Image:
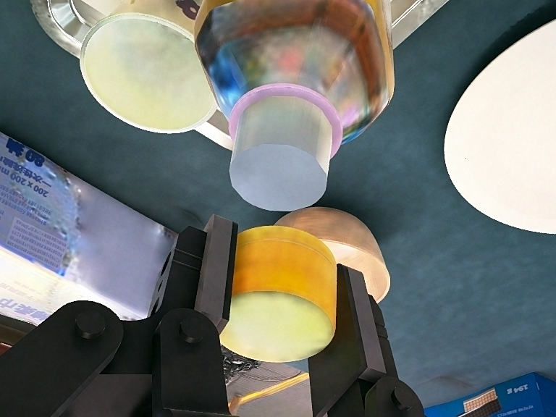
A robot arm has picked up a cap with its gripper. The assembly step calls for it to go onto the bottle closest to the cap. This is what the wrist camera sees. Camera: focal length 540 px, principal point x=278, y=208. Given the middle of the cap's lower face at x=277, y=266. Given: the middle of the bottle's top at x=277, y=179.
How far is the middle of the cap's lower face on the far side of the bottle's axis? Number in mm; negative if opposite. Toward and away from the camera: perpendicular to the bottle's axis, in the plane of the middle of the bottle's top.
15.0
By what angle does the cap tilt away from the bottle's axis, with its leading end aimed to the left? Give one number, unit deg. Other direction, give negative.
1.4
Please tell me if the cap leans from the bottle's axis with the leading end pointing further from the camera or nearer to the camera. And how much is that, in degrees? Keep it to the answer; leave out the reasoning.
6.5° further
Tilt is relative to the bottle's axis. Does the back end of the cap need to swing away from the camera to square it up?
Yes
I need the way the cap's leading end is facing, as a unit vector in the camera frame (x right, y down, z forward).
[0.07, -0.69, 0.72]
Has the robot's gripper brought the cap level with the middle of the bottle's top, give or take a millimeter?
No
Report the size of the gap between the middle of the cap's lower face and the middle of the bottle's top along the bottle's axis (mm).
18.0
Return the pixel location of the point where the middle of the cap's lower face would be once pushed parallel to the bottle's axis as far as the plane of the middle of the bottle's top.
x=284, y=215
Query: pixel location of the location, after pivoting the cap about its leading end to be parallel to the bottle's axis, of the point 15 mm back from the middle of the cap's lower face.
x=271, y=314
